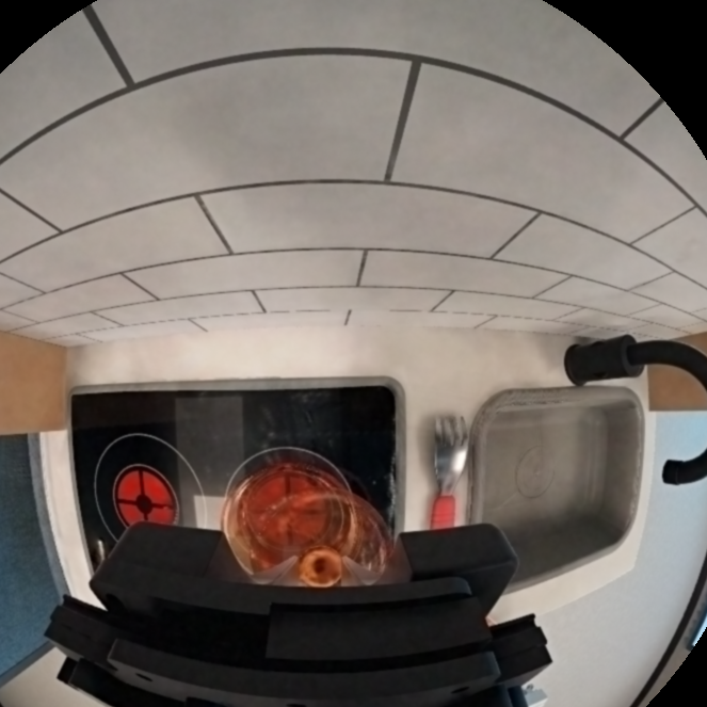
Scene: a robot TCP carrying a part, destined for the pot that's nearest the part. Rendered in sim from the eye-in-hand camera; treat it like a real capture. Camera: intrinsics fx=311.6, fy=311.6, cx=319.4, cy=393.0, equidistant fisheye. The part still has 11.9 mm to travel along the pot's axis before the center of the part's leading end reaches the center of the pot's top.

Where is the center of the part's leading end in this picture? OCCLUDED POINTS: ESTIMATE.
(320, 555)
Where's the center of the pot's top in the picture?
(290, 532)
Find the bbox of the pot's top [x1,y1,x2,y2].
[224, 465, 359, 589]
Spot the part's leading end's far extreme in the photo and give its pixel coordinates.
(312, 616)
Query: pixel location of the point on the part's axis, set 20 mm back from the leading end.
(320, 565)
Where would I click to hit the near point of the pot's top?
(297, 466)
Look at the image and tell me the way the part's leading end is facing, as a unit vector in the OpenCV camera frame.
[0.02, 0.24, 0.97]
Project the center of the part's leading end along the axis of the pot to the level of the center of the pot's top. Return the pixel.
(320, 546)
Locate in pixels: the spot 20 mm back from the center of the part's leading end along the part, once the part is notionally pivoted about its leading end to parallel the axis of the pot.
(320, 572)
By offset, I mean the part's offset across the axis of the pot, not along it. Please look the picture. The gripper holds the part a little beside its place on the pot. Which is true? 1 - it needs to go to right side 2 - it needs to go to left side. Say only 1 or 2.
2
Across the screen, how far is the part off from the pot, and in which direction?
19.5 mm to the right
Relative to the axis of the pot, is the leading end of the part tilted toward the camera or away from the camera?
away
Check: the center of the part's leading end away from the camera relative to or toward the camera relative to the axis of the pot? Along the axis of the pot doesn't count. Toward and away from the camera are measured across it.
away
